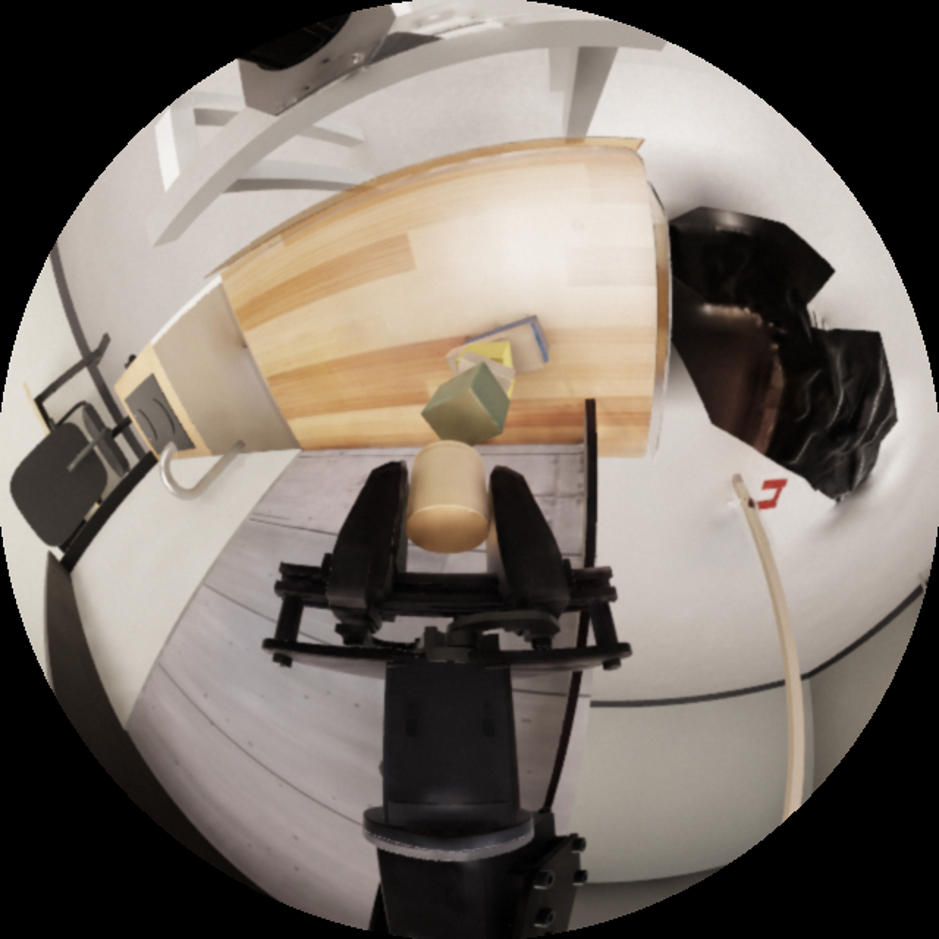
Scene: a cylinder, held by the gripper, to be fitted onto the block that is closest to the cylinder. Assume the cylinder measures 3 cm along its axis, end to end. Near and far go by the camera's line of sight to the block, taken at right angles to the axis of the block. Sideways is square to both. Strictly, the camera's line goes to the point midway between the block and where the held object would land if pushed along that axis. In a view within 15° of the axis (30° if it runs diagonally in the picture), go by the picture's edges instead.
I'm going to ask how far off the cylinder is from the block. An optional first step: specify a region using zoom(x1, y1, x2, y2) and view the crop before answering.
zoom(370, 350, 570, 550)
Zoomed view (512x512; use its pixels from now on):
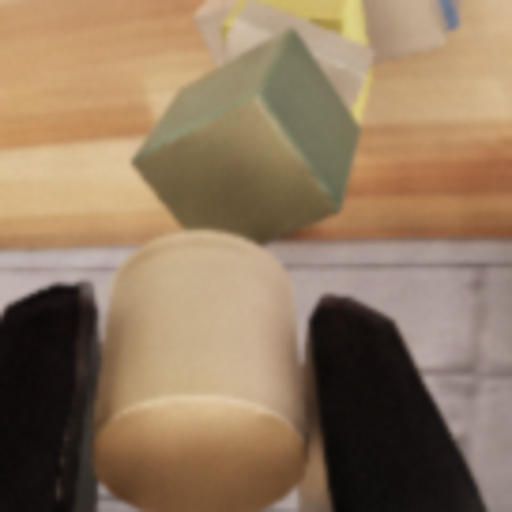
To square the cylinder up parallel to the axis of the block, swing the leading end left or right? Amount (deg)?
15° right
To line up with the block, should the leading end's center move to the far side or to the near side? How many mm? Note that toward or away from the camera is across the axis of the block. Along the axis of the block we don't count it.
1.6 mm to the far side
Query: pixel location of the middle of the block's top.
(232, 188)
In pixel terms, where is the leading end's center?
(201, 300)
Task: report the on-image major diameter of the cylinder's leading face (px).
184
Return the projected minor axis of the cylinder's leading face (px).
132
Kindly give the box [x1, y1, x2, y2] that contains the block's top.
[126, 93, 342, 268]
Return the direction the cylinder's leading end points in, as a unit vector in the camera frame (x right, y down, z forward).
[-0.03, -0.70, 0.71]
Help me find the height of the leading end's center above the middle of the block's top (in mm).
30.8
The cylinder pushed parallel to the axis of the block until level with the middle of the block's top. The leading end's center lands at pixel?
(250, 188)
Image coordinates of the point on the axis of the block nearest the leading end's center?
(181, 299)
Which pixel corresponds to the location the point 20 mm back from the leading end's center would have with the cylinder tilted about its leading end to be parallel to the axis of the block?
(160, 396)
